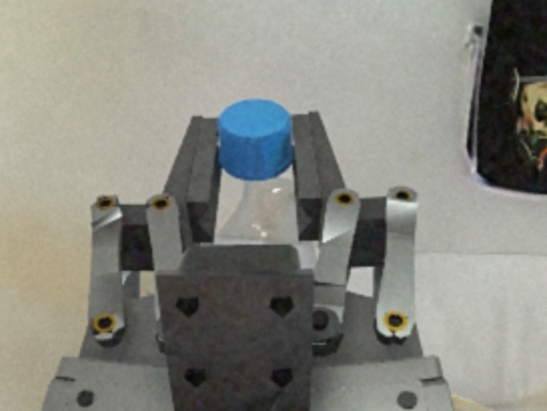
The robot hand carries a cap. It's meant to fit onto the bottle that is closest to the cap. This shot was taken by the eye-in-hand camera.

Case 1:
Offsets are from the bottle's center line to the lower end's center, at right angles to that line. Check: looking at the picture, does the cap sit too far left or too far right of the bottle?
Too far left

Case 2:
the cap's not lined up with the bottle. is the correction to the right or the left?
to the right

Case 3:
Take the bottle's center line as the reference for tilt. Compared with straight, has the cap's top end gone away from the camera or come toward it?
Toward

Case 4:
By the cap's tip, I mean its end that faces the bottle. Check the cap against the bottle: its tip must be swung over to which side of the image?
Left

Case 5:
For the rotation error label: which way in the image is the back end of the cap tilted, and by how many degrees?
Left, 7°
